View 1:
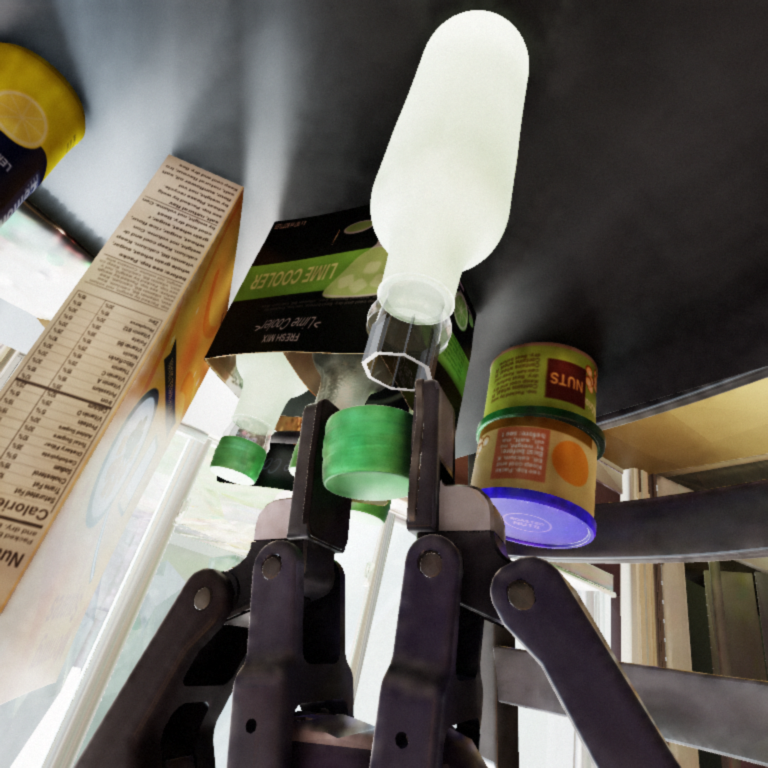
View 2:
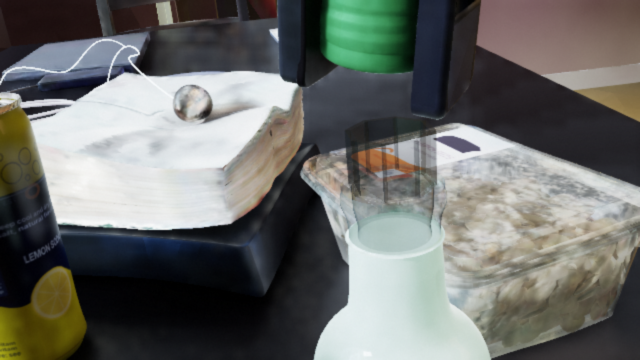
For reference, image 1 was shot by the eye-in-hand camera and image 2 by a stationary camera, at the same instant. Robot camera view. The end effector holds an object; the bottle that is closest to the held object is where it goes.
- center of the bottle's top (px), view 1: (397, 372)
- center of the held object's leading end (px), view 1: (373, 424)
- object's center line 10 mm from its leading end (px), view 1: (372, 459)
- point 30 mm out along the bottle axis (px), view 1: (372, 469)
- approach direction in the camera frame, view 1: [0.22, -0.84, 0.49]
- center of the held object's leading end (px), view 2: (376, 54)
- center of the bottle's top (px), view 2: (389, 129)
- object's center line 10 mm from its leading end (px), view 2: (380, 9)
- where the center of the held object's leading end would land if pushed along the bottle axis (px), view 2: (380, 128)
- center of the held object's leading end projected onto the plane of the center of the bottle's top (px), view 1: (388, 371)

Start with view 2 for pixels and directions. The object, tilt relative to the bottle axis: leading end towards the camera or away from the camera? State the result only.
away

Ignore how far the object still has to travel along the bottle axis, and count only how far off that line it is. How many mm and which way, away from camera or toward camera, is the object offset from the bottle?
1.7 mm away from the camera.

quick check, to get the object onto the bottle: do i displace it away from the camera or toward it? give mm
toward the camera, 1.7 mm

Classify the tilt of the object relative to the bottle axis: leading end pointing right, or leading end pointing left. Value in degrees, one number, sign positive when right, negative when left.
-8

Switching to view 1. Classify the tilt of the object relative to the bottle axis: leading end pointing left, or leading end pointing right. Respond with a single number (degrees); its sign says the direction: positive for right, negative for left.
-12

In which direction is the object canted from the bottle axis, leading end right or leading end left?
left
